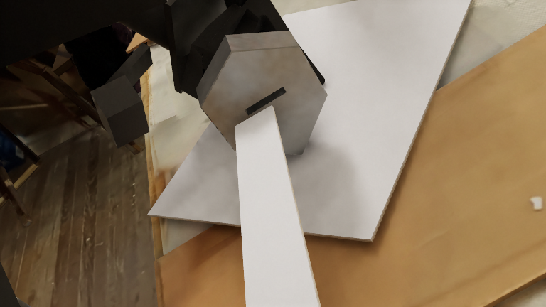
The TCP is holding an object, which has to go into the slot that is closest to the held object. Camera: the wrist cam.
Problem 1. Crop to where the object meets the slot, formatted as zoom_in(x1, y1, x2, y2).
zoom_in(180, 60, 340, 220)
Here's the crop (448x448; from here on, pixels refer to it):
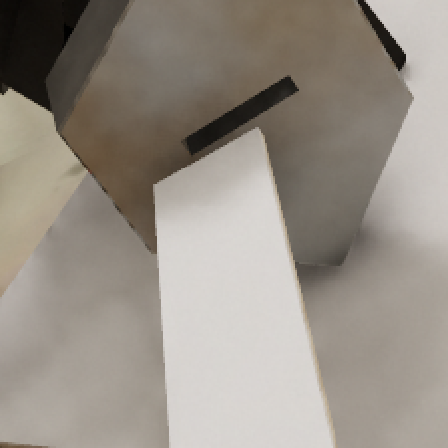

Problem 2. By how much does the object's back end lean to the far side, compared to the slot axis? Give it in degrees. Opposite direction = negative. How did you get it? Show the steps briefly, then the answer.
Leading end at [208, 160]
50 mm back along its center line: [225, 273]
If it were straight, that would be at [263, 309]
The difference has a component of 43.4 px to the near side
At about 4.68 px/mm, that's 43.4 / 4.68 = 9.3 mm
Its back end leans asin(9.3 / 50) = 11° that way, so its leading end points to the far side
Final answer: -11

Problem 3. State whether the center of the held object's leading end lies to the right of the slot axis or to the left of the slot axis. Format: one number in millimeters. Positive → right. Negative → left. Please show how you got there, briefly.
Leading end at [208, 160], slot at [239, 115]
Gap along the axis ≈ 13.1 mm
Pushed straight in, it lands at [196, 128]
Its miss has a component of 44.8 px left
Scale that way ≈ 4.94 px/mm
Offset = 44.8 / 4.94 = 9.1 mm
Final answer: -9.1

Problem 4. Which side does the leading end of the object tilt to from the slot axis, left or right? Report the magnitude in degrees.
right, 4°
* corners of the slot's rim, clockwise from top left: [180, 140], [288, 75], [298, 90], [191, 155]
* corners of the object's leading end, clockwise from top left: [153, 185], [257, 126], [263, 135], [160, 194]
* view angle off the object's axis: 22°
